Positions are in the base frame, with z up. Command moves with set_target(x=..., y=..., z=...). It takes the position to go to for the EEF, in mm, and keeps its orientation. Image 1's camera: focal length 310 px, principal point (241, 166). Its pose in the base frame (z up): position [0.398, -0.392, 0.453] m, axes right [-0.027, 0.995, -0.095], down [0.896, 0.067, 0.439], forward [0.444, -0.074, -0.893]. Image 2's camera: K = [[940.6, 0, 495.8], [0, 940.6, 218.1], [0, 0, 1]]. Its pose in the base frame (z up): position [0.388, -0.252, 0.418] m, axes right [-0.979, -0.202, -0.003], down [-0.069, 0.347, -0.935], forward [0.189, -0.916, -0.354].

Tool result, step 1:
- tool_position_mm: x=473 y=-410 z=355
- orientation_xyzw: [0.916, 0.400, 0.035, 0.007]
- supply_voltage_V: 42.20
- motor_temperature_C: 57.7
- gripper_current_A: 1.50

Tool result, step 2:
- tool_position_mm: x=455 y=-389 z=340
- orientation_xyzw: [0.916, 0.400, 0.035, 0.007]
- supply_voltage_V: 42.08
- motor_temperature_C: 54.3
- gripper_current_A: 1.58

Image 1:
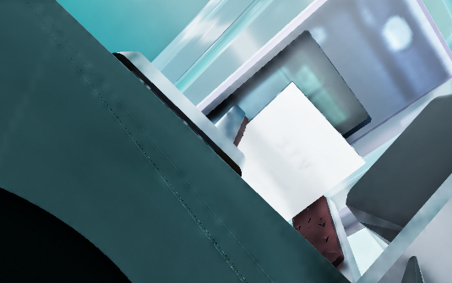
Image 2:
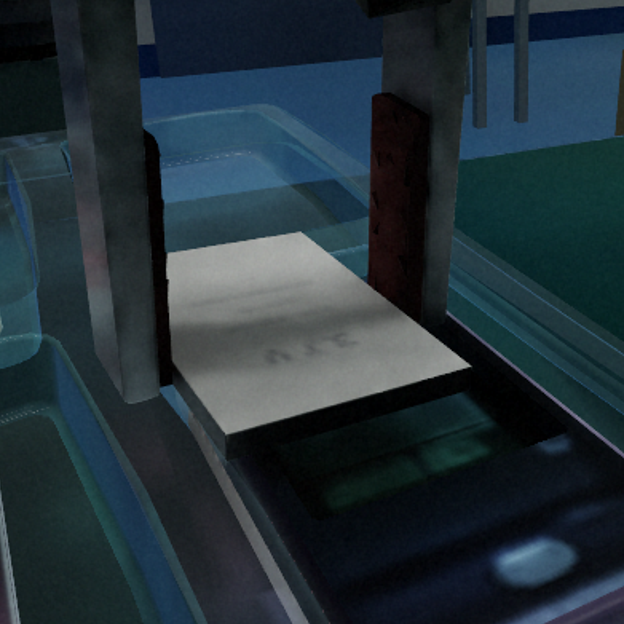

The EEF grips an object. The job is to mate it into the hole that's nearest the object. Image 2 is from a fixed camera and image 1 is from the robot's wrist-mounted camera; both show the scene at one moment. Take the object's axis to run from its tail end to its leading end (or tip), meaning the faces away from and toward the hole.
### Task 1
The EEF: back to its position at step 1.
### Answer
set_target(x=473, y=-410, z=355)

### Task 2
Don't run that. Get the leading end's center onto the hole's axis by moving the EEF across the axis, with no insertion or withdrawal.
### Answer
set_target(x=438, y=-388, z=340)
